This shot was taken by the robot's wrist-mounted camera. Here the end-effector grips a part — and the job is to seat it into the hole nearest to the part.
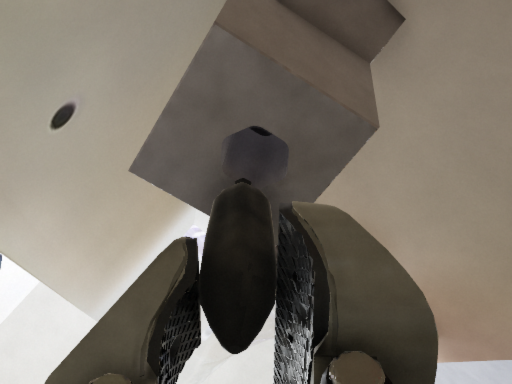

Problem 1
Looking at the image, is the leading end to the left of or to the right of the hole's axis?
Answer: left
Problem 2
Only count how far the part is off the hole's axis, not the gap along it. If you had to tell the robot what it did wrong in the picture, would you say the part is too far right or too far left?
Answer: I'd say it's too far left.
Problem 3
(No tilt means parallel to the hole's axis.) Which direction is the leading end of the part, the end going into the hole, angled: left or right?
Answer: left
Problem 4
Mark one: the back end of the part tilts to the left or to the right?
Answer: right
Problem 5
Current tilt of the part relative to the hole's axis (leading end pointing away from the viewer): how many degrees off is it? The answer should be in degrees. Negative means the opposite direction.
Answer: -3
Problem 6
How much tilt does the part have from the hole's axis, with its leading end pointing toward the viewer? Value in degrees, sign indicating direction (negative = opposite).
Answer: +3
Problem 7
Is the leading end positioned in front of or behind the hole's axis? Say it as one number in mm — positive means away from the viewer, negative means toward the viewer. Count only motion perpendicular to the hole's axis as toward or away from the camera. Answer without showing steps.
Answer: +6.9
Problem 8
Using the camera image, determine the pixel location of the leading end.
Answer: x=243, y=185
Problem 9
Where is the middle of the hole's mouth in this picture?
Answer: x=254, y=158
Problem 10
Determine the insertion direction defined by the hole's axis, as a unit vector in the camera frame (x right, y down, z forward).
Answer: [0.11, -0.55, 0.83]
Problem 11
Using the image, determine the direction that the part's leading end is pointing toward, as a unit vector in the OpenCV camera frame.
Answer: [0.01, -0.61, 0.79]
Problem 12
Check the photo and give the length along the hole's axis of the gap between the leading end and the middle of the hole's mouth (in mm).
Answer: 4.8 mm
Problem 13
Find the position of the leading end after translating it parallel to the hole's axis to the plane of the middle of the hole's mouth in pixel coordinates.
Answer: x=245, y=177
